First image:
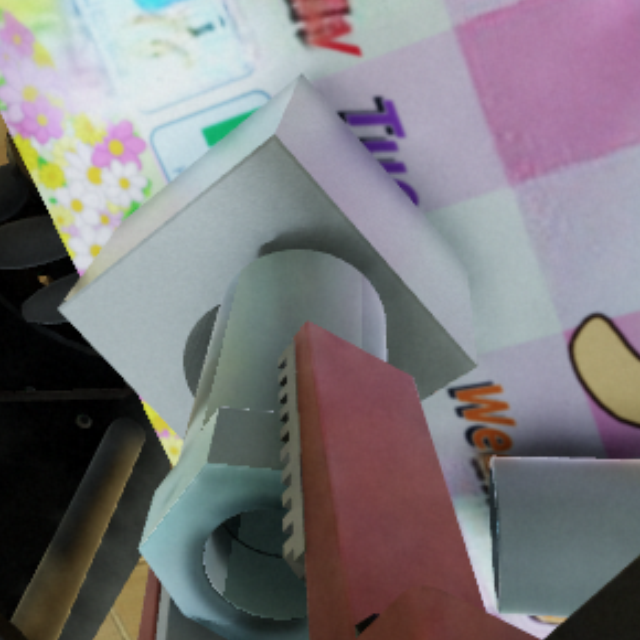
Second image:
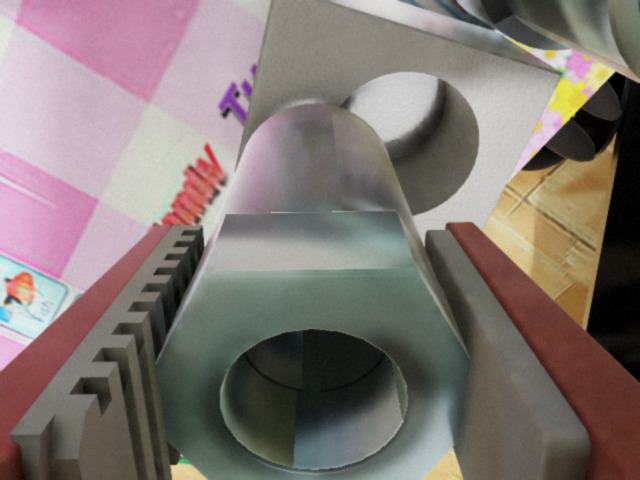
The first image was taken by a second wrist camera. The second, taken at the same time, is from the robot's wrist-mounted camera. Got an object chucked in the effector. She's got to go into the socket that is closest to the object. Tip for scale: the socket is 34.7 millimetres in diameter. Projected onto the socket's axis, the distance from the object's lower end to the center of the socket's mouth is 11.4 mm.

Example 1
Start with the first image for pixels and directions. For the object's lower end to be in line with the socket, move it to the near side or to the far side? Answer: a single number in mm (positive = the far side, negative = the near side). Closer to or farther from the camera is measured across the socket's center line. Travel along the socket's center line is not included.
18.9
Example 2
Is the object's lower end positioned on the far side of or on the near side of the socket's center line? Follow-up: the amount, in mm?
18.9 mm to the near side
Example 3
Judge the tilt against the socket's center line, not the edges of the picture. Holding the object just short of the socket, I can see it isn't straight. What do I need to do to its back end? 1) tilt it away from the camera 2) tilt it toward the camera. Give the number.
2
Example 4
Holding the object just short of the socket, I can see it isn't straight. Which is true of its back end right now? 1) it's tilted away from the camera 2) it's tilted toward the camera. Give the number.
1
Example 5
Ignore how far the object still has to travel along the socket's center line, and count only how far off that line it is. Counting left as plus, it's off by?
-4.9 mm
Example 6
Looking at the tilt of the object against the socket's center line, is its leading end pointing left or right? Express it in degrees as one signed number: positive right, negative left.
-3
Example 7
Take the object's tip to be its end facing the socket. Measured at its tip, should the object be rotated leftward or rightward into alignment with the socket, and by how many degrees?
Rightward, 3°
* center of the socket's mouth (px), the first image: [263, 369]
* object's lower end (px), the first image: [300, 324]
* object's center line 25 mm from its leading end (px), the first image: [292, 398]
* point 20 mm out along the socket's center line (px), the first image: [249, 422]
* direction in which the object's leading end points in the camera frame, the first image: [0.15, -0.41, 0.90]
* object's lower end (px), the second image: [315, 179]
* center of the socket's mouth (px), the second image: [401, 150]
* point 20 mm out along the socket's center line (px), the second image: [415, 188]
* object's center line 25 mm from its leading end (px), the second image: [315, 233]
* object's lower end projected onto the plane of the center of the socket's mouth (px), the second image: [316, 159]
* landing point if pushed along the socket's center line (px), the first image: [306, 298]
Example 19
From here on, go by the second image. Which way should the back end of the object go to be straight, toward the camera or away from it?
Away from the camera, by 4°.
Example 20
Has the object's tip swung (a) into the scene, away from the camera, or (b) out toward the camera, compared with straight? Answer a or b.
a
